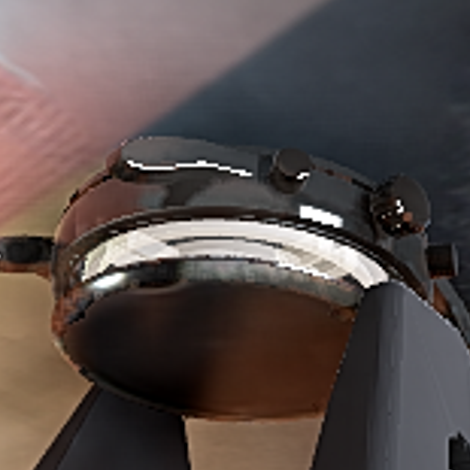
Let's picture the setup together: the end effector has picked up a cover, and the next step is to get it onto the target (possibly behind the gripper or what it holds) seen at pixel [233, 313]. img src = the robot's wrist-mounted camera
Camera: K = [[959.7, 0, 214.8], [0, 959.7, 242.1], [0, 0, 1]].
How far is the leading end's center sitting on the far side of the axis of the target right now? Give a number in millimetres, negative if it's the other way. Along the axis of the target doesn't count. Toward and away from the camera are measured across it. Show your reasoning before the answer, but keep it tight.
Leading end at [229, 341], target at [233, 313]
Gap along the axis ≈ 5.5 mm
Pushed straight on, it lands at [233, 297]
Its miss has a component of 15.9 px to the near side
Scale that way ≈ 4.08 px/mm
Offset = 15.9 / 4.08 = 3.9 mm
Final answer: -3.9
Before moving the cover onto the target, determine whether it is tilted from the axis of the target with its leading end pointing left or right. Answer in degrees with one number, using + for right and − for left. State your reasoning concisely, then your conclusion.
Leading end at [229, 341]
10 mm back along its center line: [222, 427]
If it were straight, that would be at [221, 427]
The difference has a component of 1.0 px right
At about 9.55 px/mm, that's 1.0 / 9.55 = 0.1 mm
Its tail end leans asin(0.1 / 10) = 1° that way, so its leading end points left
Final answer: -1
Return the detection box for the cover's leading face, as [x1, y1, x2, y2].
[54, 249, 409, 409]
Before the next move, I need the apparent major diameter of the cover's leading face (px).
356
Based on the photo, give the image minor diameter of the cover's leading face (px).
158
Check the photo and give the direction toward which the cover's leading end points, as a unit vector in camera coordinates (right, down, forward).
[0.08, -0.85, 0.52]
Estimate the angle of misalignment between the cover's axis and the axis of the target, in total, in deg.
1
